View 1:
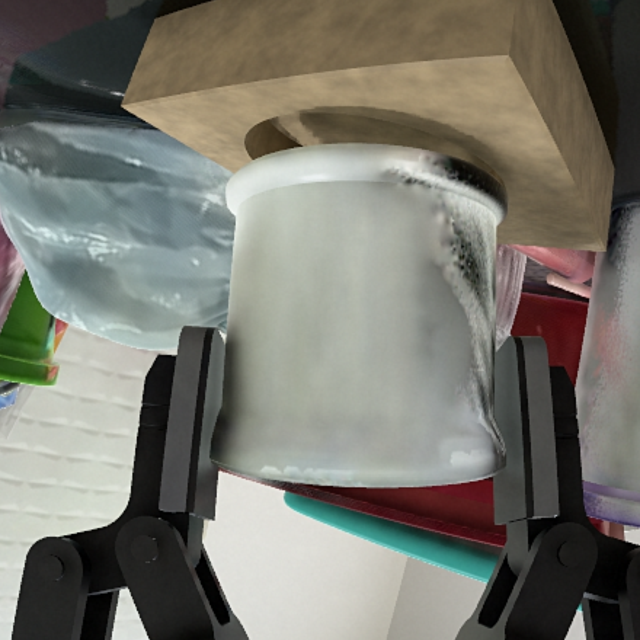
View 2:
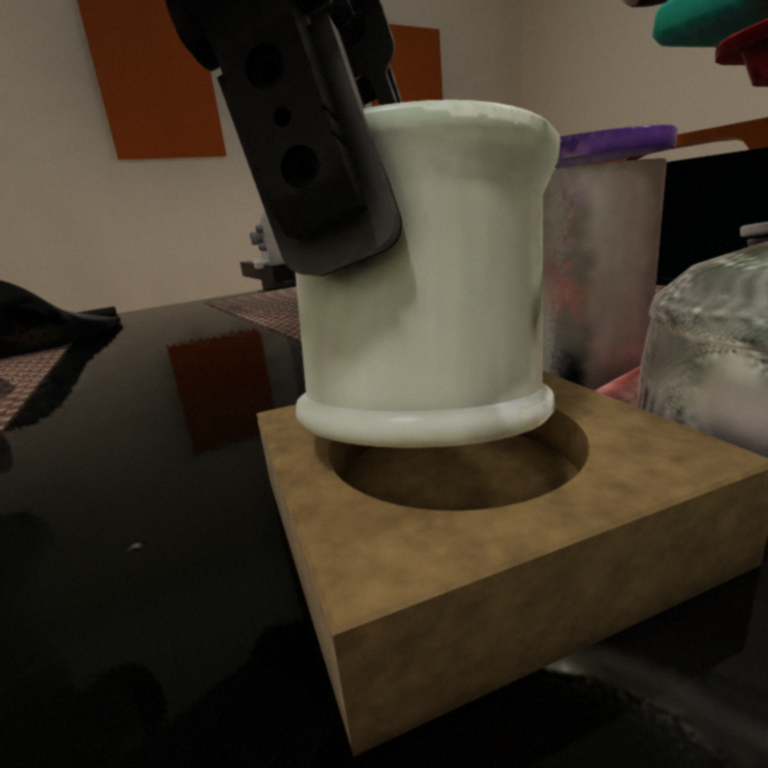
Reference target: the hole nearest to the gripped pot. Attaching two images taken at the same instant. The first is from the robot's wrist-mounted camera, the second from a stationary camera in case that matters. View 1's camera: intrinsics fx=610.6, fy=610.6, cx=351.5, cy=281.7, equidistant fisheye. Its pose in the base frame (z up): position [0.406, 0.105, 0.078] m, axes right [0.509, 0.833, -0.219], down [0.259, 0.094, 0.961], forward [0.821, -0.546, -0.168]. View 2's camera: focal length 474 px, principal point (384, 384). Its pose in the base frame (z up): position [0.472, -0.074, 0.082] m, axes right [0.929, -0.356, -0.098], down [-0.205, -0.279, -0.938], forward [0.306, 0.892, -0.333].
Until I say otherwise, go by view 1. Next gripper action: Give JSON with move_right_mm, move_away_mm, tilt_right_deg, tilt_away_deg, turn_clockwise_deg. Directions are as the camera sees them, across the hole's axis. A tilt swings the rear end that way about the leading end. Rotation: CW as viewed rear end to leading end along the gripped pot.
{"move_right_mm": 0.5, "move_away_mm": 7.4, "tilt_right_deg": -10, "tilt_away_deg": 0, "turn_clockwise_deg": 0}
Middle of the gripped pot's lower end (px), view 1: (367, 193)
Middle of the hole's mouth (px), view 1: (373, 175)
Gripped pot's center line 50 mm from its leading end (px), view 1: (357, 413)
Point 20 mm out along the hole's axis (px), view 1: (355, 252)
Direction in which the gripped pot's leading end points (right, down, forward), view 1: [0.05, -0.99, 0.16]
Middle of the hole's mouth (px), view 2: (452, 436)
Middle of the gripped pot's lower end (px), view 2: (422, 410)
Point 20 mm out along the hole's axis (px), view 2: (448, 363)
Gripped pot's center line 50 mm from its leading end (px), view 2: (414, 208)
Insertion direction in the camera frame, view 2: [0.10, 0.94, 0.33]
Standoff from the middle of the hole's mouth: 7.4 mm
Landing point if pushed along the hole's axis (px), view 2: (424, 436)
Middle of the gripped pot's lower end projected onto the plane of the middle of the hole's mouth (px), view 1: (374, 164)
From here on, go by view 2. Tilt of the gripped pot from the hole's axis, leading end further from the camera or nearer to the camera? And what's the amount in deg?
Nearer, 10°
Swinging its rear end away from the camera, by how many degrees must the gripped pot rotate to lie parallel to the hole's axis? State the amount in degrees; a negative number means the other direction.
-10
